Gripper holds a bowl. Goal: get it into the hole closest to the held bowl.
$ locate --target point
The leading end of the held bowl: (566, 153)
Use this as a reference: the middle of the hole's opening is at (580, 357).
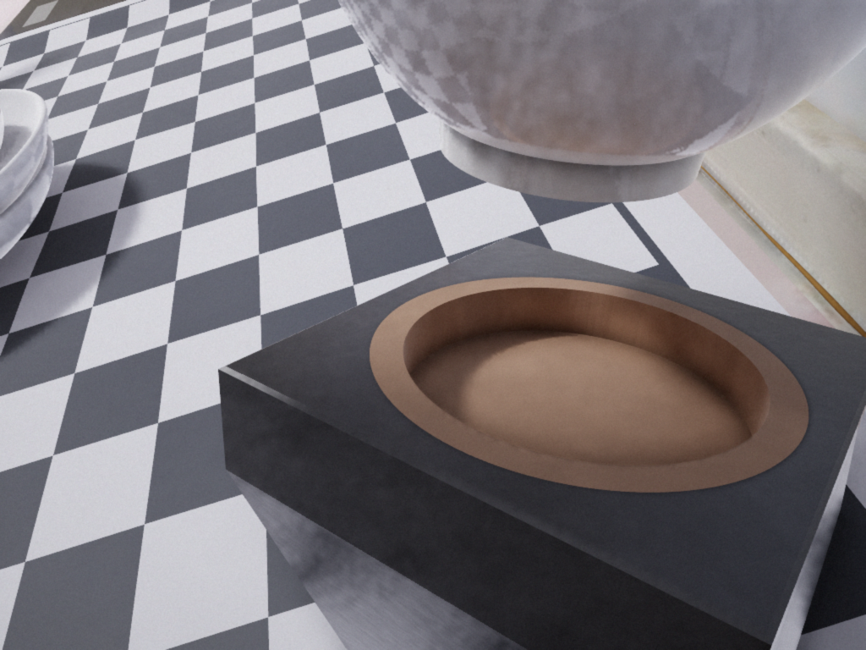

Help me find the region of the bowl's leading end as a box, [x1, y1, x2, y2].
[439, 113, 697, 205]
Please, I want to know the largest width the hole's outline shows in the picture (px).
370 px
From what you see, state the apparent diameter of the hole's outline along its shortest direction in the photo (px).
168 px
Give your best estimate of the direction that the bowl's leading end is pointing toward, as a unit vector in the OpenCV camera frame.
[-0.06, 0.84, 0.54]
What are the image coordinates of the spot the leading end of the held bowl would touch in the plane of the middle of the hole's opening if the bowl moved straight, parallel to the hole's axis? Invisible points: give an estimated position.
(546, 299)
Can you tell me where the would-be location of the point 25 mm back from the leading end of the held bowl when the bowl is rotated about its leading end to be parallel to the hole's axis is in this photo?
(584, 20)
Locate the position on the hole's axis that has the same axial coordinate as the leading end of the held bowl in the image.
(608, 190)
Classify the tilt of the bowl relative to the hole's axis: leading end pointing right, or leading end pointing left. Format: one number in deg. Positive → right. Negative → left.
-1
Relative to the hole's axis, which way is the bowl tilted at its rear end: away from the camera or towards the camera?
towards
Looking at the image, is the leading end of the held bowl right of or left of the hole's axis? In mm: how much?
left, 9 mm
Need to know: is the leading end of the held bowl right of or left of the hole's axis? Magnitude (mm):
left, 9 mm
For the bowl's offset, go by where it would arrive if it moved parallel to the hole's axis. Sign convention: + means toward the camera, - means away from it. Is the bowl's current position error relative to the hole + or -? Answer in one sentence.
The error is -.
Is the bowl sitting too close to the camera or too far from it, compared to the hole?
Too far
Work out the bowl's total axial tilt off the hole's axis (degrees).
7 degrees
